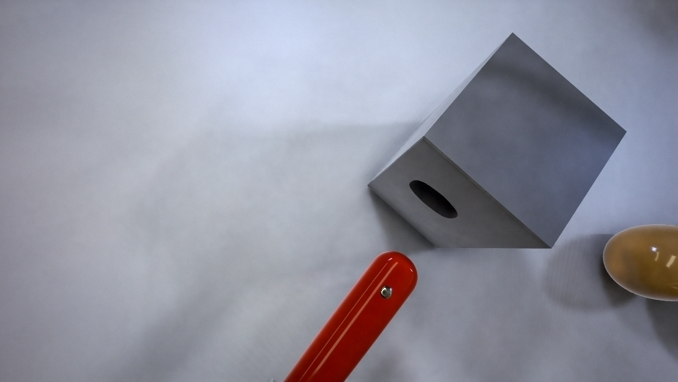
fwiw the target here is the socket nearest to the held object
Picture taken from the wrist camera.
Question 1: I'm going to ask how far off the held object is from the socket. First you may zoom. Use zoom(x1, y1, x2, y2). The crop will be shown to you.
zoom(220, 52, 550, 382)
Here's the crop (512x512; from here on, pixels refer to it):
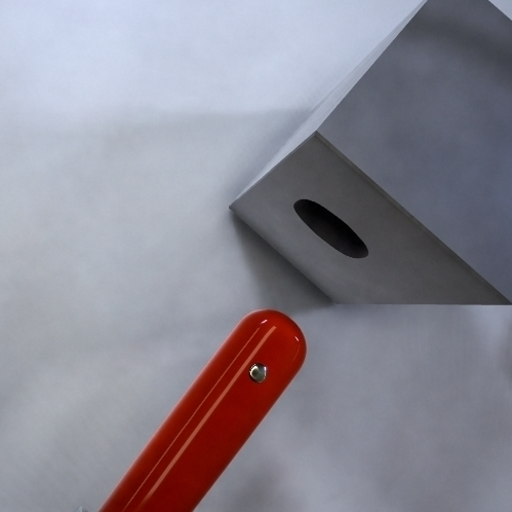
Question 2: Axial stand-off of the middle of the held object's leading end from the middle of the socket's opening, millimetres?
29 mm
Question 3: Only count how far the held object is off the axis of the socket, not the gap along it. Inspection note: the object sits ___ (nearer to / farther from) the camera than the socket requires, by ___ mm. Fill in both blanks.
Nearer to, 4 mm
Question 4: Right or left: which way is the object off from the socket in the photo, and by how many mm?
Right, 6 mm
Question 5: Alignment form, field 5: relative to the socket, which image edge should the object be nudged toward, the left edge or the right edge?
Left edge
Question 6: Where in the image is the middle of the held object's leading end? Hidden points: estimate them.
(289, 318)
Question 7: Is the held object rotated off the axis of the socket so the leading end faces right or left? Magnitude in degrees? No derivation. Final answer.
0.5° left
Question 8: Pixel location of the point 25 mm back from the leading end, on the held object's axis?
(230, 395)
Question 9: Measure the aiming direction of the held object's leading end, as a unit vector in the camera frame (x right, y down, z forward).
[0.64, -0.73, 0.22]
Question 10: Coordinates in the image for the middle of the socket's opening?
(329, 229)
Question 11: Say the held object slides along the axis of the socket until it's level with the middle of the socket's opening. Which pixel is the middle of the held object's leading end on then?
(351, 238)
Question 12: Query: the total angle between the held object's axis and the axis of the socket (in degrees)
0.7
